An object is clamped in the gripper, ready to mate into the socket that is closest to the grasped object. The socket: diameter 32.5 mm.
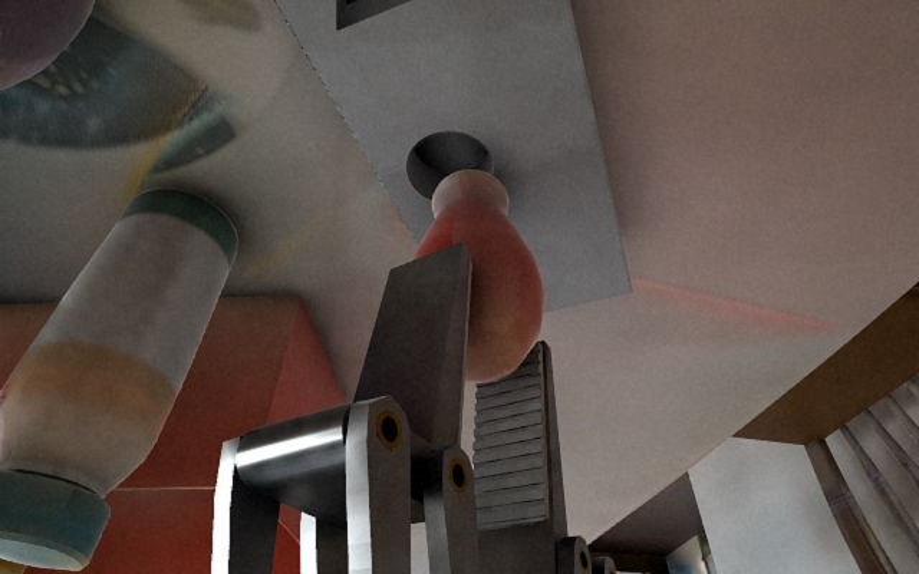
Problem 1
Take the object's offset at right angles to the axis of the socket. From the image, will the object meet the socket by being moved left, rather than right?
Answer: Yes
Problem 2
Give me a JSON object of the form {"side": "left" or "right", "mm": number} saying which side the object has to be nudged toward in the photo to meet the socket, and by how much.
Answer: {"side": "left", "mm": 7.4}
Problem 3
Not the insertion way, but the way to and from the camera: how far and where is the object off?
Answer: 5.2 mm too far from the camera
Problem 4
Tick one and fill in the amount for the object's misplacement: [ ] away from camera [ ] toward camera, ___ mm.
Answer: Away from camera, 5.2 mm
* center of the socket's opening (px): (450, 170)
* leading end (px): (470, 199)
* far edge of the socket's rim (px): (450, 204)
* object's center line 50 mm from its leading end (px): (473, 302)
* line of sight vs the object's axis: 38°
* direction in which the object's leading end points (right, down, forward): [-0.01, -0.73, 0.68]
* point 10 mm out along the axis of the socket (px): (449, 186)
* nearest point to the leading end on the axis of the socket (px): (449, 187)
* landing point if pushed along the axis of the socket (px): (469, 181)
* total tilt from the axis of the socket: 1°
